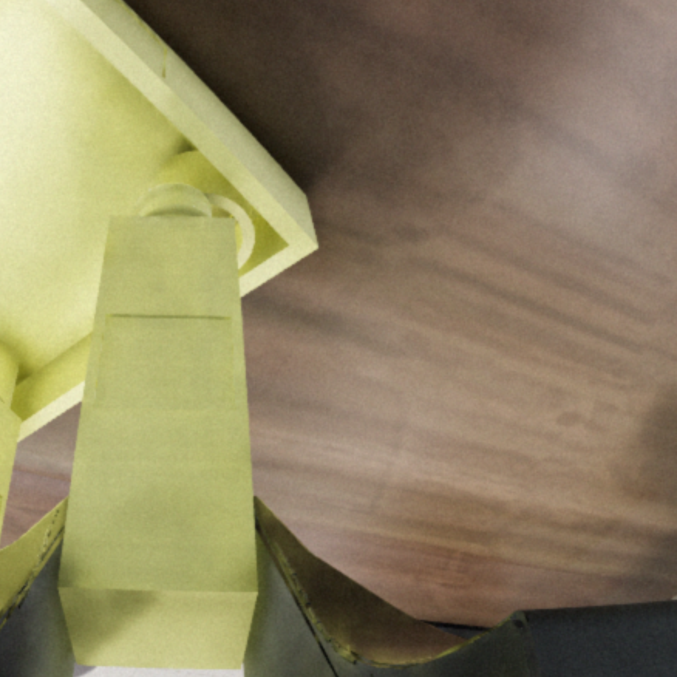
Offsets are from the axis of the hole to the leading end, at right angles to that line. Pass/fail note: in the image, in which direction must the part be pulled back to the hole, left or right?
Right
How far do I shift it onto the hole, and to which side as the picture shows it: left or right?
7 mm to the right
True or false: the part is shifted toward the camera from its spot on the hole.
True
